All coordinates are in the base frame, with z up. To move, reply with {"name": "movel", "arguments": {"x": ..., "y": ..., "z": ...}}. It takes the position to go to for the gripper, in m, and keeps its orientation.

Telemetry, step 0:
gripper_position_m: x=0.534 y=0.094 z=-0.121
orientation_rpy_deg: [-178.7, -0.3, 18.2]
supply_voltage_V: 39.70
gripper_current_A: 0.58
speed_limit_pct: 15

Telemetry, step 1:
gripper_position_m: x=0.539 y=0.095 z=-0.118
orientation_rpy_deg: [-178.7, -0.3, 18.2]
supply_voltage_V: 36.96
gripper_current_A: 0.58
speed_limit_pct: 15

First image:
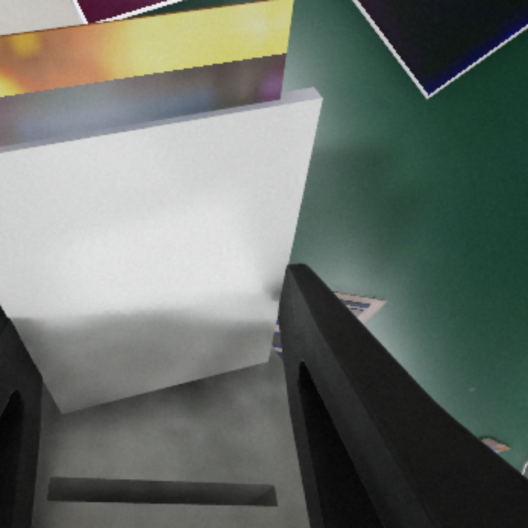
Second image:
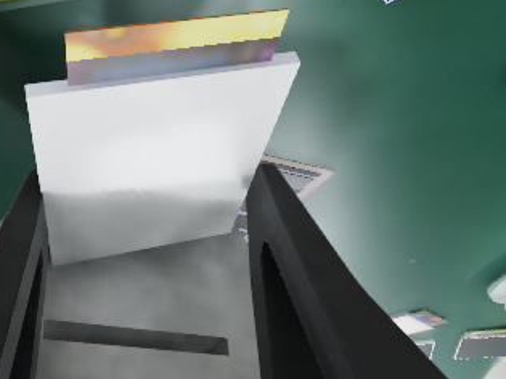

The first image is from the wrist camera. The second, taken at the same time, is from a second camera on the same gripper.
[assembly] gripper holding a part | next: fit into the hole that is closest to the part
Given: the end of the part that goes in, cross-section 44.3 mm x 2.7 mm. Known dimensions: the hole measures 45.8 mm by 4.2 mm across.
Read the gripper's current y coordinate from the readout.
0.095 m
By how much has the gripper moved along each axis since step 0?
x=0.005 y=0.001 z=0.003
